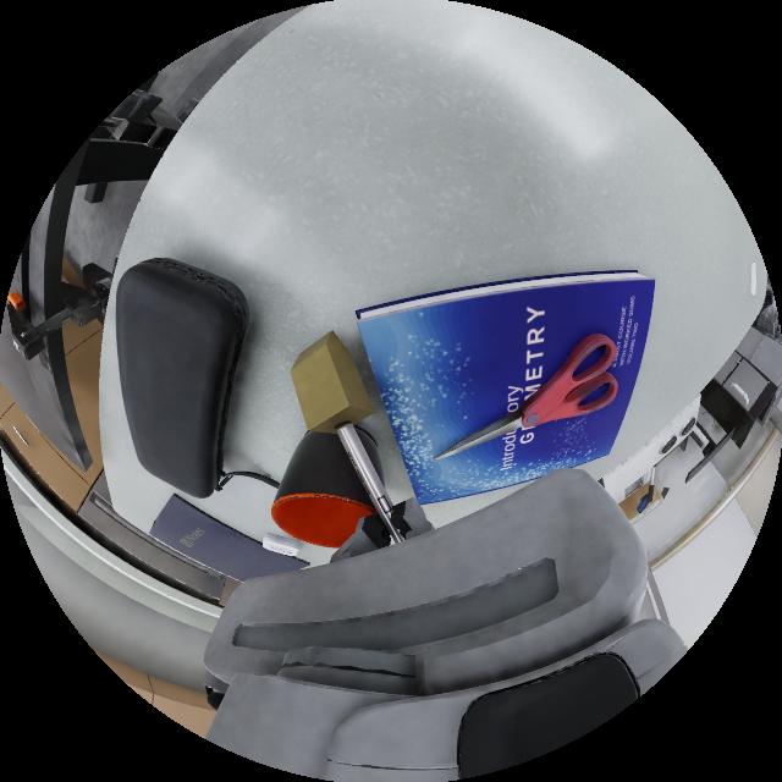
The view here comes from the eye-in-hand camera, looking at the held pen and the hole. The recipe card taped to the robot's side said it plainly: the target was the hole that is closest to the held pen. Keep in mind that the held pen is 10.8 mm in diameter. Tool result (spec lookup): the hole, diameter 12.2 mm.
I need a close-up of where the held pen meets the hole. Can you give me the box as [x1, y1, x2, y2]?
[280, 360, 410, 490]
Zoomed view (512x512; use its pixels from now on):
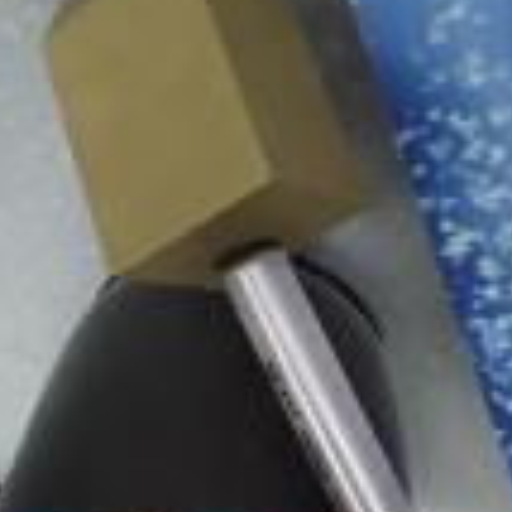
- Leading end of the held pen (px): (251, 261)
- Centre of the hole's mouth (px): (245, 255)
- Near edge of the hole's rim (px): (241, 244)
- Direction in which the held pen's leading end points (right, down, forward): [-0.45, -0.87, 0.18]
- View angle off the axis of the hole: 72°
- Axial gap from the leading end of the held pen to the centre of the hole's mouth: 2.8 mm
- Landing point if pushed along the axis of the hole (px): (245, 245)
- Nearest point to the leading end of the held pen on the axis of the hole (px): (251, 270)
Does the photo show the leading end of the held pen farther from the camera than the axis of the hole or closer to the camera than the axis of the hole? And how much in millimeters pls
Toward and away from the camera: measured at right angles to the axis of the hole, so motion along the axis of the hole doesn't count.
Unclear from this view: probably between 8.0 mm closer and 3.0 mm farther. I'd look again from closer, or from another side.
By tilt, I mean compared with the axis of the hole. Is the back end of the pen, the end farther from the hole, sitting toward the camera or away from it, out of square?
Away from it
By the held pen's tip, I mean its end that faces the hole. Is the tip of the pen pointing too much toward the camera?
Yes
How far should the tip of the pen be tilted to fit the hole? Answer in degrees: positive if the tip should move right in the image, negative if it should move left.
+5°
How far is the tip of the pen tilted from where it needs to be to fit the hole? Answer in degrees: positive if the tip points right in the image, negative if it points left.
-5°
